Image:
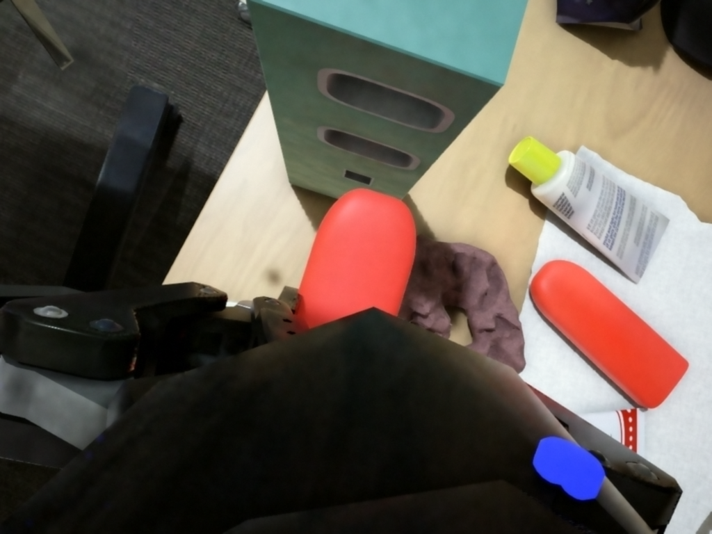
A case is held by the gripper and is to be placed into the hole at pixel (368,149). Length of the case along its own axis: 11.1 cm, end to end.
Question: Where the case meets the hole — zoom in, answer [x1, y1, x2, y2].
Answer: [250, 0, 600, 350]
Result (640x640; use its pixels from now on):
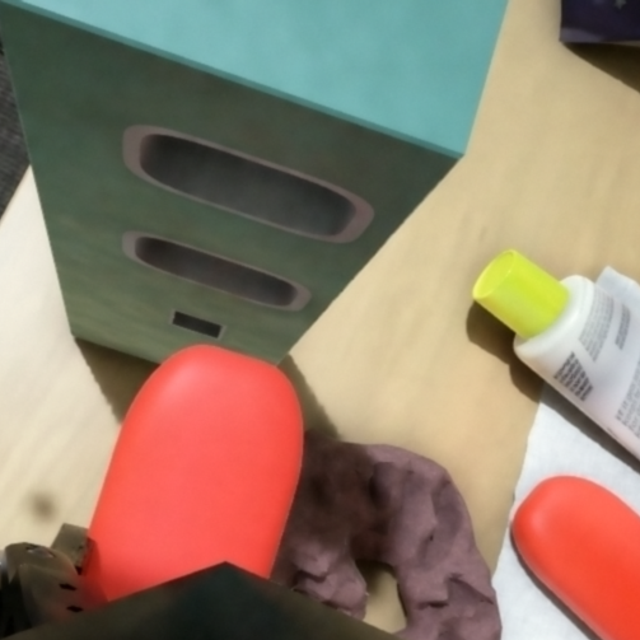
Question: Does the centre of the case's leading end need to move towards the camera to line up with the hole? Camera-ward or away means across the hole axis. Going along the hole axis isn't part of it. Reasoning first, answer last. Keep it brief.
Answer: Leading end at (239, 354), hole at (215, 273)
Gap along the axis ≈ 20.2 mm
Pushed straight in, it lands at (267, 264)
Its miss has a component of 23.4 px towards the camera
Scale that way ≈ 1.65 px/mm
Offset = 23.4 / 1.65 = 14.2 mm
Answer: no
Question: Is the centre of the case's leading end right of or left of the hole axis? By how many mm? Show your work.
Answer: Leading end at (239, 354), hole at (215, 273)
Gap along the axis ≈ 20.2 mm
Pushed straight in, it lands at (267, 264)
Its miss has a component of 47.0 px right
Scale that way ≈ 4.56 px/mm
Offset = 47.0 / 4.56 = 10.3 mm
Answer: right, 10.3 mm
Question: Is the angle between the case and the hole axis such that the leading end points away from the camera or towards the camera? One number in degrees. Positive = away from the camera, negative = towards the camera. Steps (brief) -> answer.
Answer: If it were straight, the case would be seen about 75° from end-on
It's seen about 88° from end-on
Its back end leans 88 - 75 = 13° away from the camera, so its leading end points towards the camera
Answer: -13
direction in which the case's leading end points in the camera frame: [0.29, -0.95, -0.14]
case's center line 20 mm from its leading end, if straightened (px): (212, 445)
